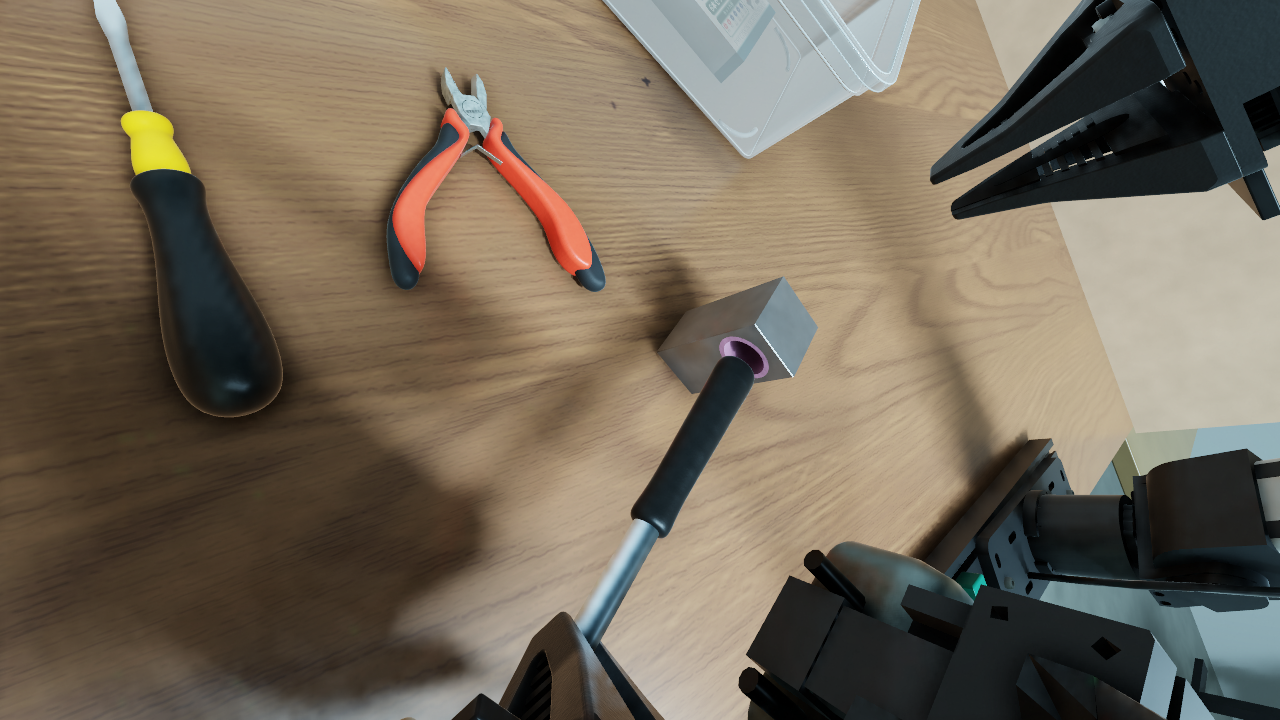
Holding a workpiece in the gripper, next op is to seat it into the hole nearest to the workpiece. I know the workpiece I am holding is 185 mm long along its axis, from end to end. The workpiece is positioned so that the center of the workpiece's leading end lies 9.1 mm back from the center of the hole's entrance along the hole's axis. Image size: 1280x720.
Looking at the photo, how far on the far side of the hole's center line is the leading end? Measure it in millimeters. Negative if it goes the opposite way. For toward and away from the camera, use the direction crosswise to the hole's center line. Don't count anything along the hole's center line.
-4
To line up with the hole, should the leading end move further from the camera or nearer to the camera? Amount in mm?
further, 4 mm
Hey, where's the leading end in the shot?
(738, 367)
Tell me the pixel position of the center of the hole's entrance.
(743, 357)
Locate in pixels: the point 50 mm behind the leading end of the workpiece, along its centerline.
(689, 453)
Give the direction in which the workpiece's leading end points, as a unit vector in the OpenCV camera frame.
[0.50, -0.67, 0.55]
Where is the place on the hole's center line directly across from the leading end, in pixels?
(735, 371)
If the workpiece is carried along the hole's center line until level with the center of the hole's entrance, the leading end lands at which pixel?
(746, 353)
